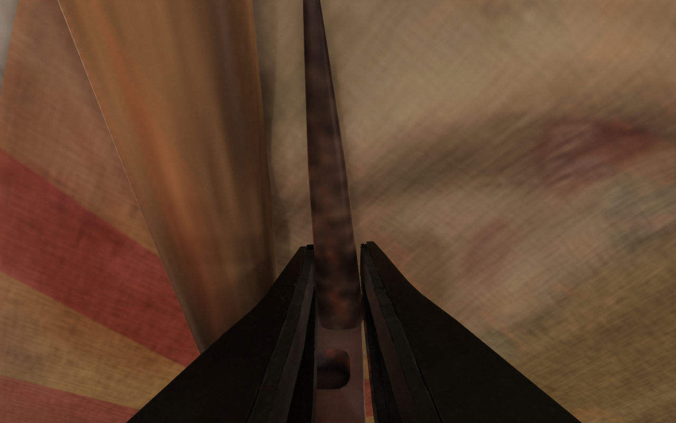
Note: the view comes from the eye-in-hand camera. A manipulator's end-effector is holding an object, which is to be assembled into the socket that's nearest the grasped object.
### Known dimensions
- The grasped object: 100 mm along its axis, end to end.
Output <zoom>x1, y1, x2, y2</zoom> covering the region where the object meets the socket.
<zoom>200, 133, 490, 423</zoom>
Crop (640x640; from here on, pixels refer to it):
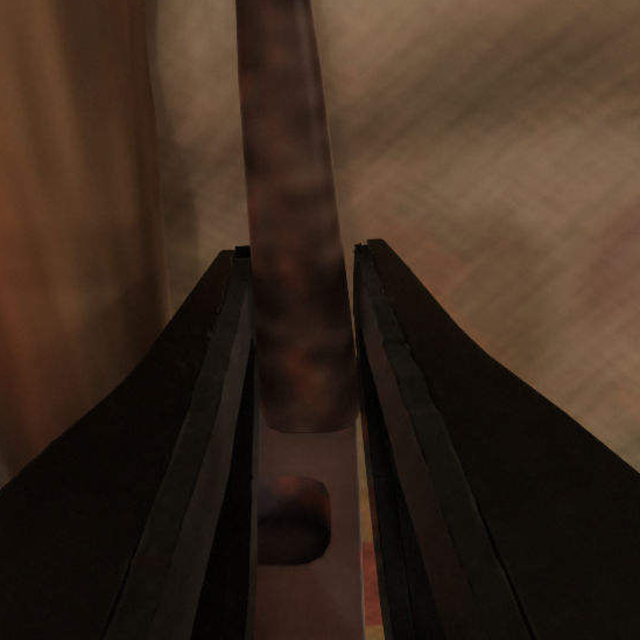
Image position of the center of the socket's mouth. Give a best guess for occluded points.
(282, 518)
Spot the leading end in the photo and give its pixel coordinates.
(311, 399)
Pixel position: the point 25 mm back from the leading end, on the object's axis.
(299, 269)
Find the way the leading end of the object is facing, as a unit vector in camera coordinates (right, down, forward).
[0.08, 0.92, 0.37]
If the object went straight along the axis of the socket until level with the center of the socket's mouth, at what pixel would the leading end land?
(323, 521)
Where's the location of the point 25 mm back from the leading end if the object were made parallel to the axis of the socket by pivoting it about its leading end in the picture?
(300, 281)
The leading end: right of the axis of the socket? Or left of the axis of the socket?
Right
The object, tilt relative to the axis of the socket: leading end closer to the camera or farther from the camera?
Closer
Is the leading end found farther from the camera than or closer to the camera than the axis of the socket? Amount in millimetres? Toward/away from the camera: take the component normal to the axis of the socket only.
2.1 mm closer
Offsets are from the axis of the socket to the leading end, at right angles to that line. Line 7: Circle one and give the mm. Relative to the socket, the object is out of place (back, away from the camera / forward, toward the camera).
Forward, toward the camera, 2.1 mm
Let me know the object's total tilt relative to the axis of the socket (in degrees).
7
